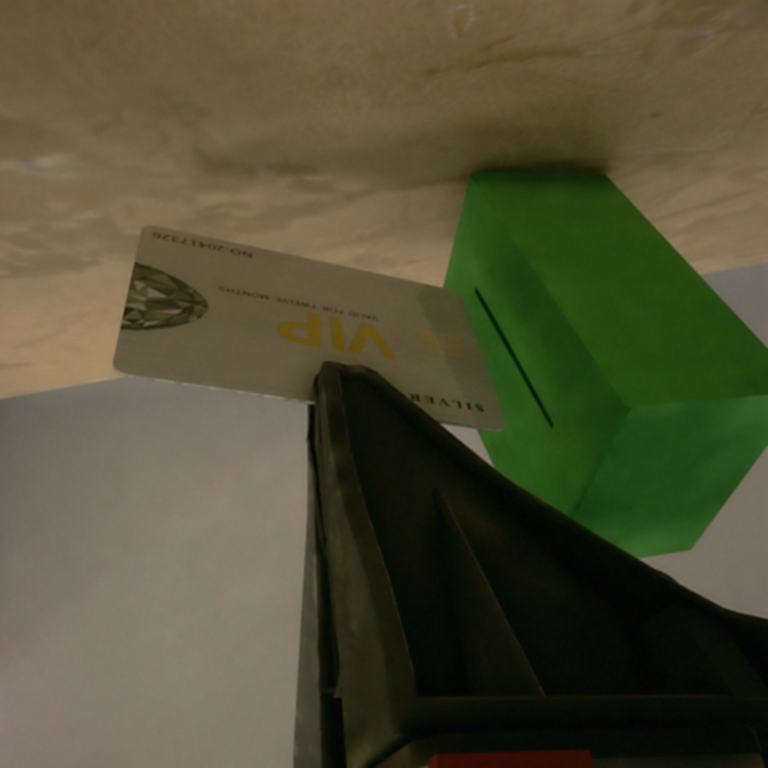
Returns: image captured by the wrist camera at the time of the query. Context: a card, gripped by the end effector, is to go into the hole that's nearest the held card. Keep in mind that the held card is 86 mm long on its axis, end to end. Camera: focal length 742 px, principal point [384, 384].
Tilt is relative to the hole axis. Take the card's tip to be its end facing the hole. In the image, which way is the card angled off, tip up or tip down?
Tip down

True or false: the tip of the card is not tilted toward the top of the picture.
True

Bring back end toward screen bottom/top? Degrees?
Toward screen bottom, 13°

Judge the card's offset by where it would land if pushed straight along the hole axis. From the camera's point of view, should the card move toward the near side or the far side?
Toward the far side.

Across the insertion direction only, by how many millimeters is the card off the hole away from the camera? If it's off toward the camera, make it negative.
-5.5 mm

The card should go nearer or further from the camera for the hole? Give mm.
Further, 5.5 mm.
